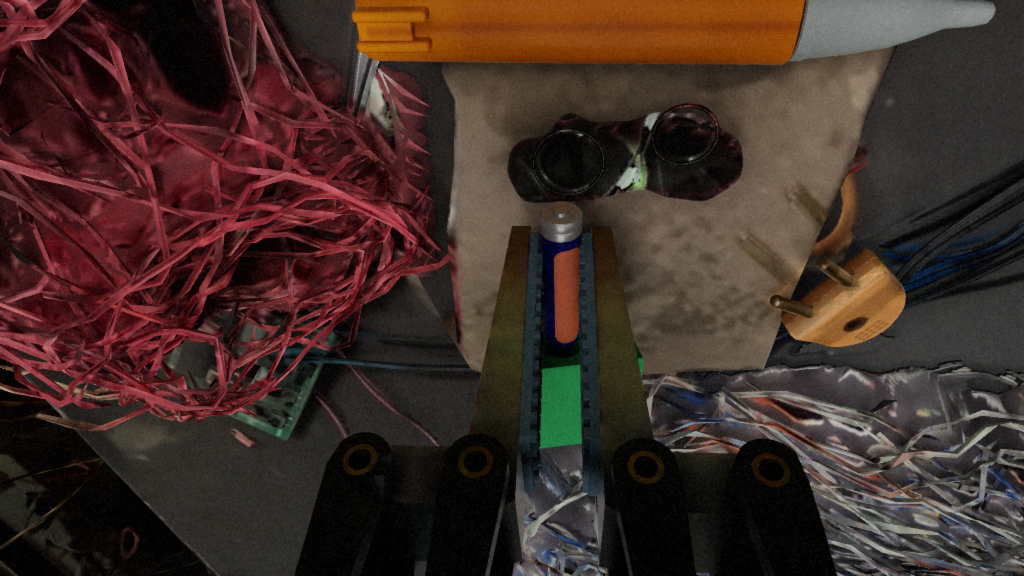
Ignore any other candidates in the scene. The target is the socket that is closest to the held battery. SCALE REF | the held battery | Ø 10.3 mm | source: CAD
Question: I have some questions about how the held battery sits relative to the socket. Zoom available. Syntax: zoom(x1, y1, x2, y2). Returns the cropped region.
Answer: zoom(470, 190, 640, 360)
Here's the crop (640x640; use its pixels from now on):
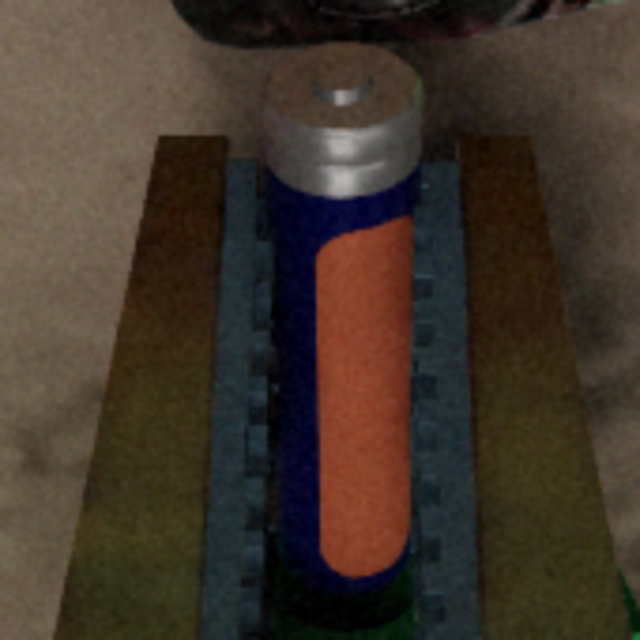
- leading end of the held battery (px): (345,549)
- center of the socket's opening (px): (343,583)
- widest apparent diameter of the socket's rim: 149 px
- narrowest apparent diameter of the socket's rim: 94 px
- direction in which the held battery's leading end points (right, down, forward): [0.06, 0.73, 0.68]
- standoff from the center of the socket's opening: 1.7 mm
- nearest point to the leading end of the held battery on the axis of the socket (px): (343,565)
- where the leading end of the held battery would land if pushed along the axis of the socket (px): (345,566)
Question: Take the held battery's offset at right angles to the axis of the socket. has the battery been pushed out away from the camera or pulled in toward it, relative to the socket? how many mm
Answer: pushed out away from the camera, 2.0 mm
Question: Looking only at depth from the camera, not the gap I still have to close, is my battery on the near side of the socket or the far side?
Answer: It's on the far side.
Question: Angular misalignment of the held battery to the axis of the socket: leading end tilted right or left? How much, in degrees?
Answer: right, 1.3 degrees
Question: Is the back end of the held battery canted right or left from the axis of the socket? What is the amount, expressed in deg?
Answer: left, 1.3 degrees
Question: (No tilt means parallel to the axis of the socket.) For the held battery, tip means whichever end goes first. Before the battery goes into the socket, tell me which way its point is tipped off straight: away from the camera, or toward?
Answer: Away
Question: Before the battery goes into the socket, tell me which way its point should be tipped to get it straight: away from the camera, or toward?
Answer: Toward
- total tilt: 9.4 degrees
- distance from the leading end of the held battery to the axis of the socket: 2.0 mm
